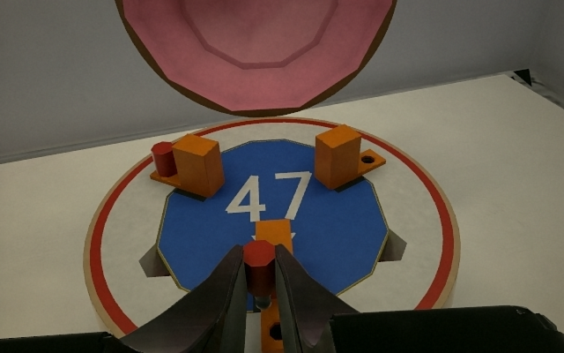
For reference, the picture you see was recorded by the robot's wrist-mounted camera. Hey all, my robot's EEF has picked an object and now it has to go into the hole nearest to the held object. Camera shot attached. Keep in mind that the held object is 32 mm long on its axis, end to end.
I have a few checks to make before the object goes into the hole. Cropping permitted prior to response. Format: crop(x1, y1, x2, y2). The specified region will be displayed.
crop(180, 213, 320, 353)
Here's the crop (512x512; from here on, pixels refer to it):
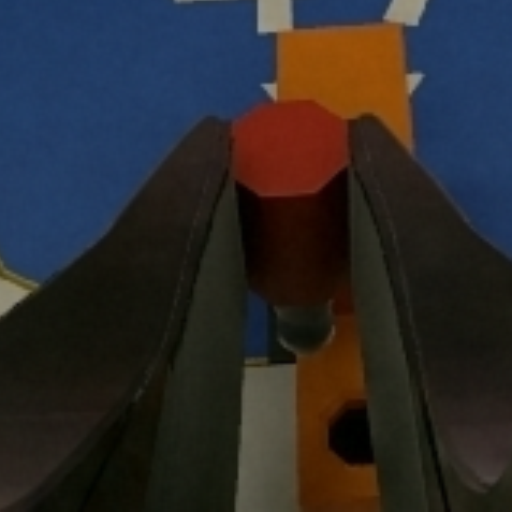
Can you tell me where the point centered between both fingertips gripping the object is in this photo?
[285, 103]
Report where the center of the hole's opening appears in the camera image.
[362, 427]
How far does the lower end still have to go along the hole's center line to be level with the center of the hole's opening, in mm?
6 mm
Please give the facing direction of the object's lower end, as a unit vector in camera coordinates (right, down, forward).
[0.04, 0.79, 0.61]
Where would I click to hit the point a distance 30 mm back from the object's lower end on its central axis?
[287, 156]
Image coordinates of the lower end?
[308, 349]
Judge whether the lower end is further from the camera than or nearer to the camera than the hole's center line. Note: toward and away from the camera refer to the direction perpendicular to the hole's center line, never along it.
further
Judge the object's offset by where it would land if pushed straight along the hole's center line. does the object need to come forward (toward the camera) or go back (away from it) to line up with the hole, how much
forward, 6 mm
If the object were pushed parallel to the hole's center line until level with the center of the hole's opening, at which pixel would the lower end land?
[311, 380]
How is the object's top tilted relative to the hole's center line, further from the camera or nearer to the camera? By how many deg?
further, 1°
